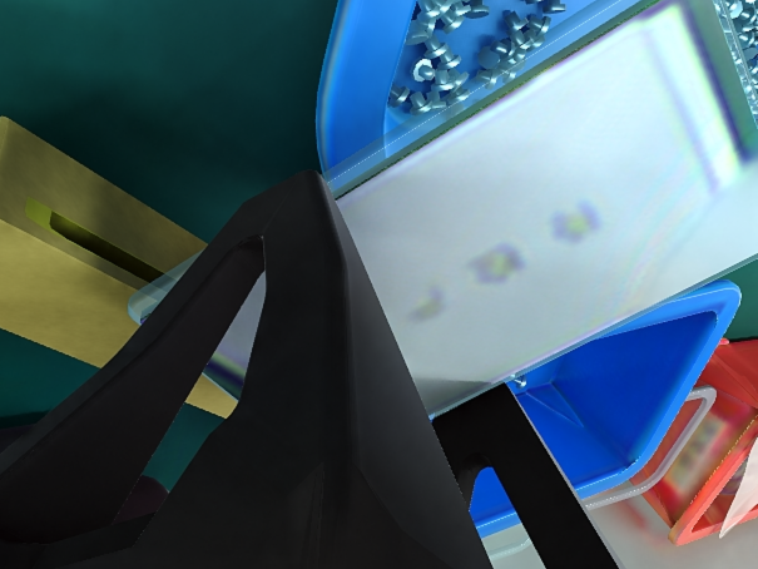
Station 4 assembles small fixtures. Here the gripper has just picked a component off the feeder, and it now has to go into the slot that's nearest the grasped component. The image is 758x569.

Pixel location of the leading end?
[234, 397]
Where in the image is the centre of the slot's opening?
[181, 291]
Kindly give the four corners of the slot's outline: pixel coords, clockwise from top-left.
[51, 210], [279, 337], [279, 352], [48, 228]
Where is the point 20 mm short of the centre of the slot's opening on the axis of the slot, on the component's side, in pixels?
[262, 256]
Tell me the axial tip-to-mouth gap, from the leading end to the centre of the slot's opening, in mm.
4 mm
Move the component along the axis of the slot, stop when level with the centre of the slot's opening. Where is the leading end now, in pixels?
[219, 402]
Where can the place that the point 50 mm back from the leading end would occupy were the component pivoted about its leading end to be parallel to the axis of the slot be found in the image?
[472, 318]
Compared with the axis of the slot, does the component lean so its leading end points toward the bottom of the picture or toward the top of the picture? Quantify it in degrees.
down, 8 degrees
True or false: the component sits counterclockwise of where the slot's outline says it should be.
False.
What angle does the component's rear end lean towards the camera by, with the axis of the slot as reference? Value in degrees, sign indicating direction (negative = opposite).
-9
